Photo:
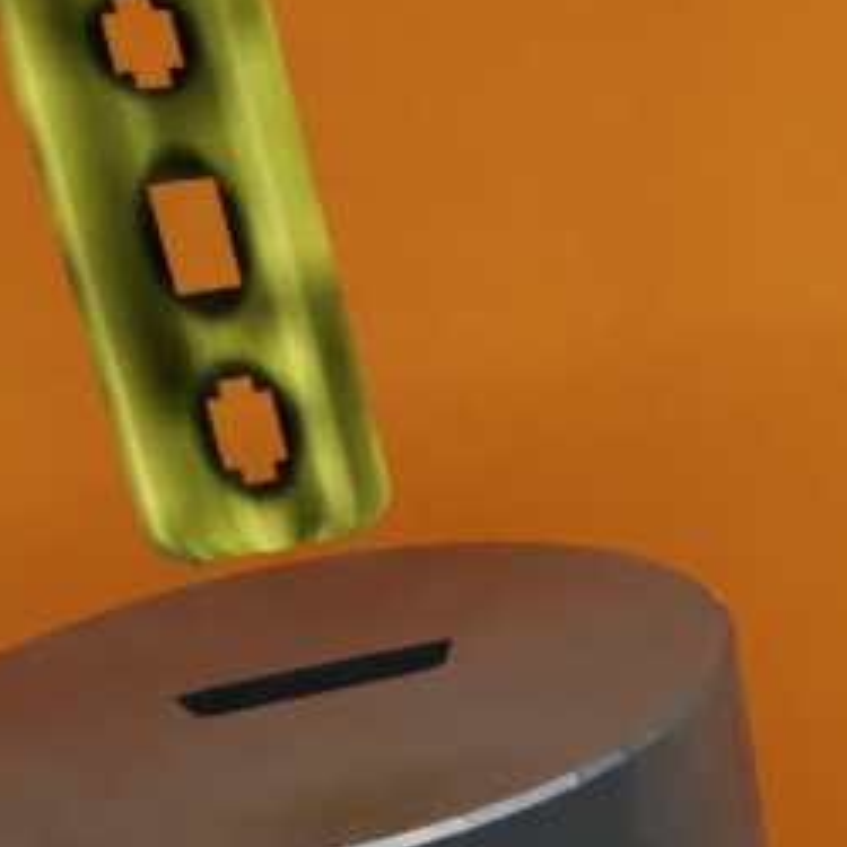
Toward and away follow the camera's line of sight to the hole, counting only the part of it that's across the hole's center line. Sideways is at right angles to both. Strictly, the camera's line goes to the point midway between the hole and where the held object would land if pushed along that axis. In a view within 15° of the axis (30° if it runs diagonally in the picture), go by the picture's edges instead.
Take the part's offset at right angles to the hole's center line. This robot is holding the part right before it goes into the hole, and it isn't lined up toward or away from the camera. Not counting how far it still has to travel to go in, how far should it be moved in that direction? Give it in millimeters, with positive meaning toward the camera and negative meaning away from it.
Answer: -5.6 mm
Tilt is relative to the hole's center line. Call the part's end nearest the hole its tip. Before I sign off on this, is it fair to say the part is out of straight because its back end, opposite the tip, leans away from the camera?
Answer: Yes
